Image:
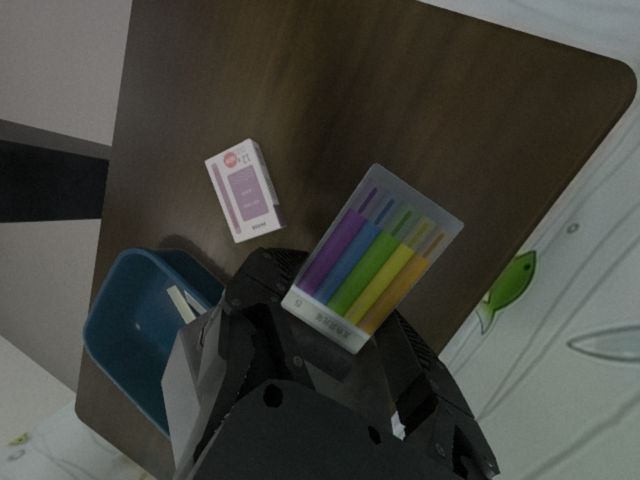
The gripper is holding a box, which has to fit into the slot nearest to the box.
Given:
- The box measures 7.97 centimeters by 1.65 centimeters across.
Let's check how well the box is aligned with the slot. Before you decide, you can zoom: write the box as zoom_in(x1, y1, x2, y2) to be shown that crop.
zoom_in(130, 100, 480, 450)
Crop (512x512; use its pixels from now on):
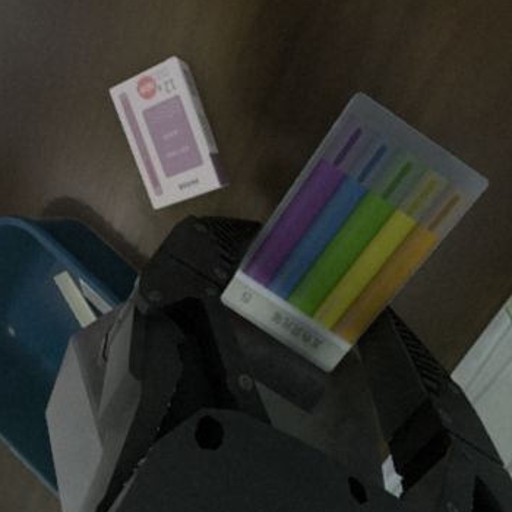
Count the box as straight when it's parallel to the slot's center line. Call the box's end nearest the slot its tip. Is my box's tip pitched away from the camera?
No.
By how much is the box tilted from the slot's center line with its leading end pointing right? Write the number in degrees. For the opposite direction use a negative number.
-7
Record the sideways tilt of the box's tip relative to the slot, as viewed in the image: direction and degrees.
Left, 7°
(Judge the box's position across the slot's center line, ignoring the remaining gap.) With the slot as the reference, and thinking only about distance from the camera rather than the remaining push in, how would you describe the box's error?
Further from the camera than the target
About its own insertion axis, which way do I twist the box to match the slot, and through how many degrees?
Clockwise, through 7 degrees.
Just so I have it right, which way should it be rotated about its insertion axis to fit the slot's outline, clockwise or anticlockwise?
Clockwise
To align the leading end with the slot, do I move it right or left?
left
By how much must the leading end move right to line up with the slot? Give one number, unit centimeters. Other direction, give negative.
-0.20
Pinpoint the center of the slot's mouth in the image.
x=253, y=358
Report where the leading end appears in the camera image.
x=273, y=329
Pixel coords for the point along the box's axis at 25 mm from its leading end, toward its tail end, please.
x=297, y=298
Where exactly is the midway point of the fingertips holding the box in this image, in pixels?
x=309, y=272
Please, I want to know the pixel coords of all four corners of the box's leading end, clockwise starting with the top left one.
x=223, y=287, x=326, y=356, x=328, y=375, x=215, y=300
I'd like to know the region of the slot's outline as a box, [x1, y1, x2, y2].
[174, 306, 325, 423]
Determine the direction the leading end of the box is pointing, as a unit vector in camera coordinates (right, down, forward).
[-0.55, 0.81, 0.19]
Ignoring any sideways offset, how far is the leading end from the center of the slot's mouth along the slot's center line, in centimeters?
0.55 cm
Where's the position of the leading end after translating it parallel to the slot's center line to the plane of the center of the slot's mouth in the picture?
x=269, y=336
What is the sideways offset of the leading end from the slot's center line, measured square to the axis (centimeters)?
2.26
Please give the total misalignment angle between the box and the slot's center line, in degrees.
8
